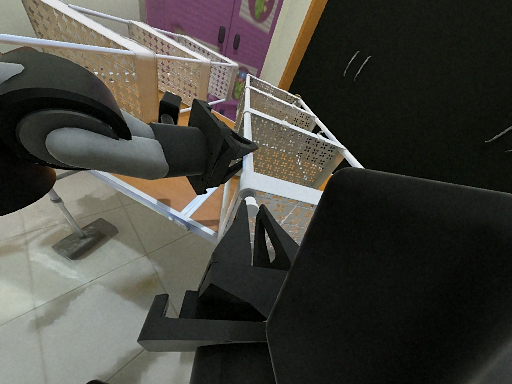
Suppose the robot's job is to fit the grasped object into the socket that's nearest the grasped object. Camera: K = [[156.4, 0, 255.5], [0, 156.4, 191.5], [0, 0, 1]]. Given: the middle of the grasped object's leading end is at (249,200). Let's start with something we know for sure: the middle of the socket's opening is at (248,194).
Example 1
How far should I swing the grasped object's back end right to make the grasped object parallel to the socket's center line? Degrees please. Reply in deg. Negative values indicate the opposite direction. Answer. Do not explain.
-1
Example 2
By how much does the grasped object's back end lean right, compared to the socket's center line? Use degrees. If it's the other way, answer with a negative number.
1
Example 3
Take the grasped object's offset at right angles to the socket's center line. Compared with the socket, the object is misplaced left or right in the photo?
Right
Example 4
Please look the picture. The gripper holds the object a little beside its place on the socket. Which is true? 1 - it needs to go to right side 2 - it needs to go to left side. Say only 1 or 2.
2
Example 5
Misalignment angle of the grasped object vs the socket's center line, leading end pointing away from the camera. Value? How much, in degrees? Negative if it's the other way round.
7
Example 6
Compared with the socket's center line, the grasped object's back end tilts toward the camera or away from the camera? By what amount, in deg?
Toward, 7°
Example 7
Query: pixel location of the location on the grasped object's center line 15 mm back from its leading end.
(249,210)
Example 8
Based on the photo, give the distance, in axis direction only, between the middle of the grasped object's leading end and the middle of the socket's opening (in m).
0.0085 m
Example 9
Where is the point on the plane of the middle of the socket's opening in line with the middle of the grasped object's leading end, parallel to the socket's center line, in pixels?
(249,195)
